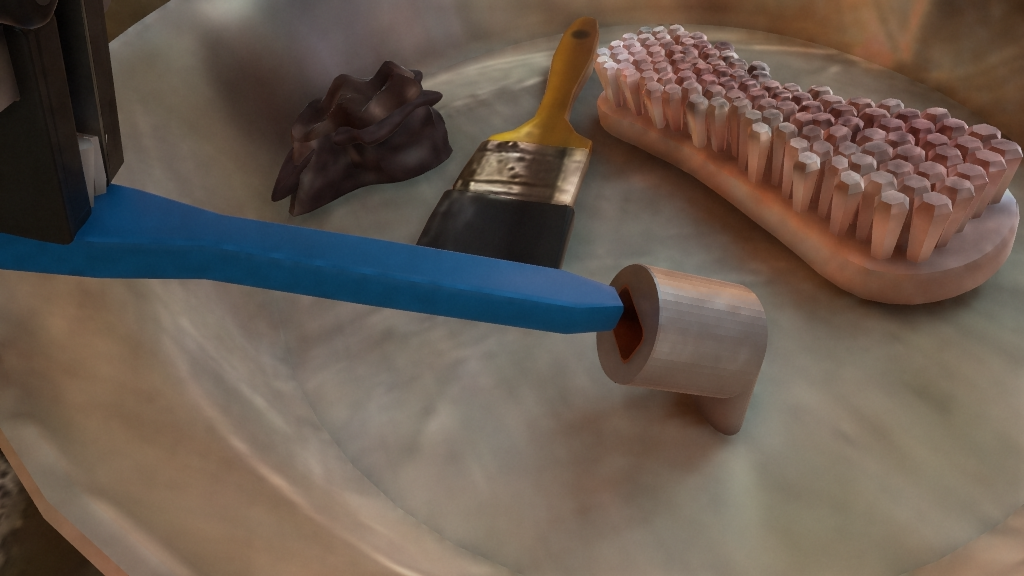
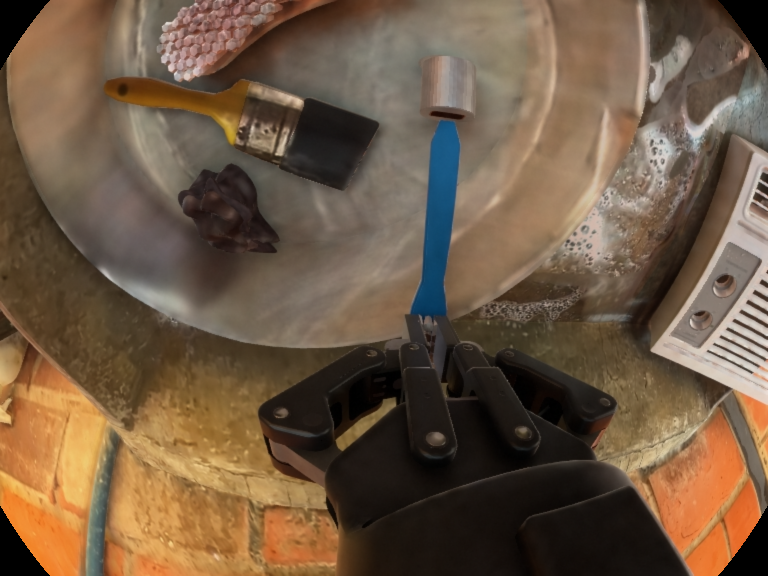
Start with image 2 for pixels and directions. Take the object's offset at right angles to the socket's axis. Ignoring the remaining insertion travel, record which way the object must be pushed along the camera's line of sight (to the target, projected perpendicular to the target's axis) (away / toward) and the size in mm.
Away, 3.4 mm
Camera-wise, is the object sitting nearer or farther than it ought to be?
nearer
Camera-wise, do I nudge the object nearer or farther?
farther
